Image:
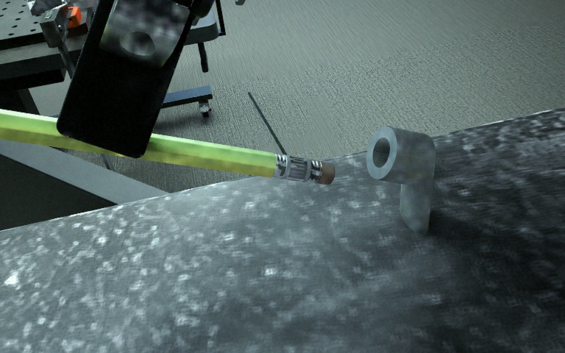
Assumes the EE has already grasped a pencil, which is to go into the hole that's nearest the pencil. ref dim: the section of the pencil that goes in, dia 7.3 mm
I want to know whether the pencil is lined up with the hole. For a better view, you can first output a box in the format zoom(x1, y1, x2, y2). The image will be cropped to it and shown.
zoom(210, 80, 420, 290)
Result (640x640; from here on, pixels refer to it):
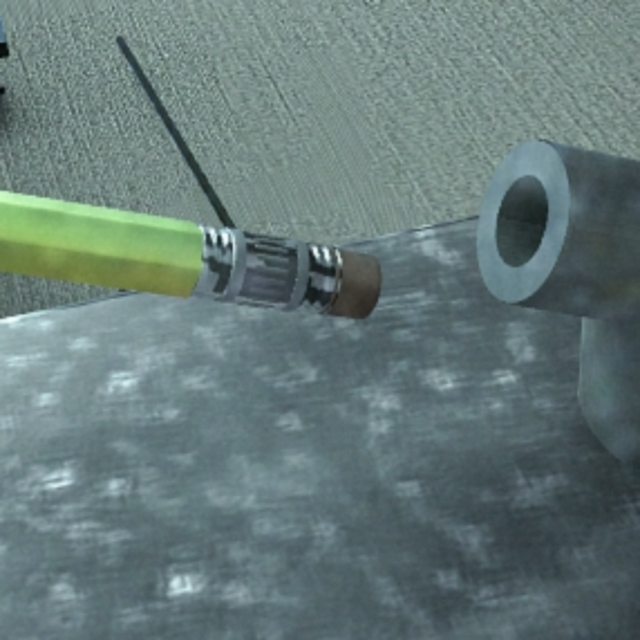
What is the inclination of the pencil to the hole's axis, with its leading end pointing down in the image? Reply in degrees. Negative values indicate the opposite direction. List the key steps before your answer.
Leading end at (368, 286)
30 mm back along its center line: (86, 244)
If it were straight, that would be at (89, 239)
The difference has a component of 4.9 px down in the image
At about 10.56 px/mm, that's 4.9 / 10.56 = 0.5 mm
Its rear end leans asin(0.5 / 30) = 1° that way, so its leading end points up in the image
Final answer: -1
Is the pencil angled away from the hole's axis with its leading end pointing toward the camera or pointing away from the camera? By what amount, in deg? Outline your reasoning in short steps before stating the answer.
Leading end at (368, 286)
30 mm back along its center line: (86, 244)
If it were straight, that would be at (89, 239)
The difference has a component of 2.2 px away from the camera
At about 3.09 px/mm, that's 2.2 / 3.09 = 0.7 mm
Its rear end leans asin(0.7 / 30) = 1° that way, so its leading end points toward the camera
Final answer: toward, 1°
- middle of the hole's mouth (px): (521, 221)
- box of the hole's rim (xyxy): [495, 175, 548, 267]
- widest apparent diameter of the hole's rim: 93 px
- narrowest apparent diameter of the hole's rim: 50 px
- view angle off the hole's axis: 58°
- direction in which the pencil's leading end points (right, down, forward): [0.93, 0.13, 0.35]
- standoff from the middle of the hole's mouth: 15.5 mm
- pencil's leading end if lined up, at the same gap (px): (390, 195)
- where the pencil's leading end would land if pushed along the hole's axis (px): (498, 308)
